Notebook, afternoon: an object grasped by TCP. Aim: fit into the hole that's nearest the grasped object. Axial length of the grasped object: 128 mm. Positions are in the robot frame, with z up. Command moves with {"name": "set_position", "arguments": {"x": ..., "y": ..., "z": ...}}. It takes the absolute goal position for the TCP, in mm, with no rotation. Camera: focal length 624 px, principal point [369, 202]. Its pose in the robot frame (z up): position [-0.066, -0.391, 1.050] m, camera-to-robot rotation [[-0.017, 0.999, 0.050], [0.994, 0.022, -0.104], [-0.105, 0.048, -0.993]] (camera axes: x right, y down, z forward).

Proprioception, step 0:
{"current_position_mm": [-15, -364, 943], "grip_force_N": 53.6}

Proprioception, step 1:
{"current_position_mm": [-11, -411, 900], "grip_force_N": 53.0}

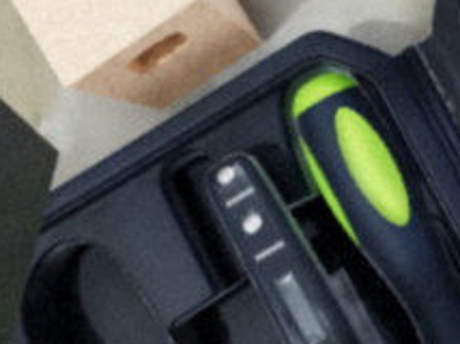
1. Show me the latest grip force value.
53.0 N
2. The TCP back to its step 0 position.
{"name": "set_position", "arguments": {"x": -15, "y": -364, "z": 943}}
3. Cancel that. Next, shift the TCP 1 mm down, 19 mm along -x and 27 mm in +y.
{"name": "set_position", "arguments": {"x": -30, "y": -384, "z": 899}}
